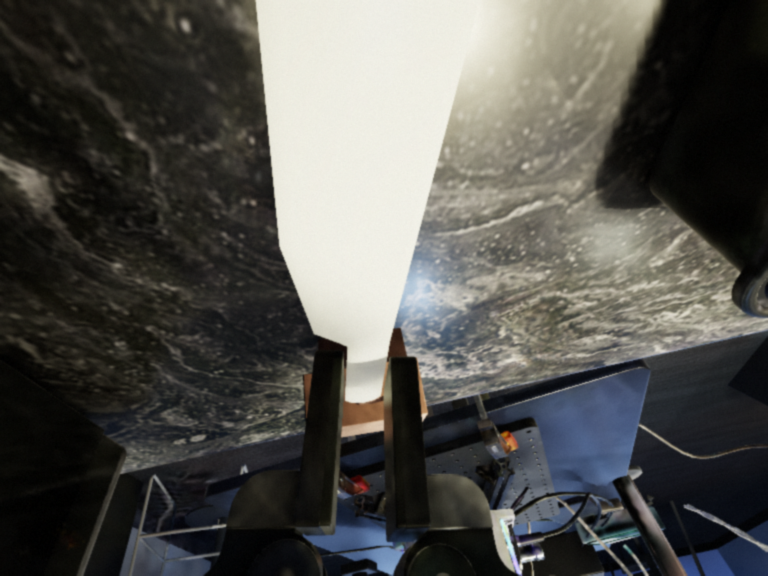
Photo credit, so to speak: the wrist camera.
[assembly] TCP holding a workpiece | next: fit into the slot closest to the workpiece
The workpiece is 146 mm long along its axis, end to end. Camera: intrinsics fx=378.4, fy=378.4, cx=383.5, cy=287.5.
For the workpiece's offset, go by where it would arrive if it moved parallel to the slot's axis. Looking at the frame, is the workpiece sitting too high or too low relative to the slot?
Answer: Too low
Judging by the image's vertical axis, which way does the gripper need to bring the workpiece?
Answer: Up
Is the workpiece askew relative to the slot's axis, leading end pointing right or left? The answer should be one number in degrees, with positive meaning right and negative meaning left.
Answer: -3
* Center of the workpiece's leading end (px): (363, 400)
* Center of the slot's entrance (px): (370, 400)
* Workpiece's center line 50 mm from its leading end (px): (362, 366)
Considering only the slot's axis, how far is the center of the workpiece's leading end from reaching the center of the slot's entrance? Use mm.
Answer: Unclear when looking along the axis: about 11 to 29 mm. A side view would help.
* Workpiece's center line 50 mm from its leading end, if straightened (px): (350, 367)
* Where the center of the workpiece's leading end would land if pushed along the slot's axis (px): (367, 410)
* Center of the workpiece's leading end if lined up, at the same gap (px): (367, 389)
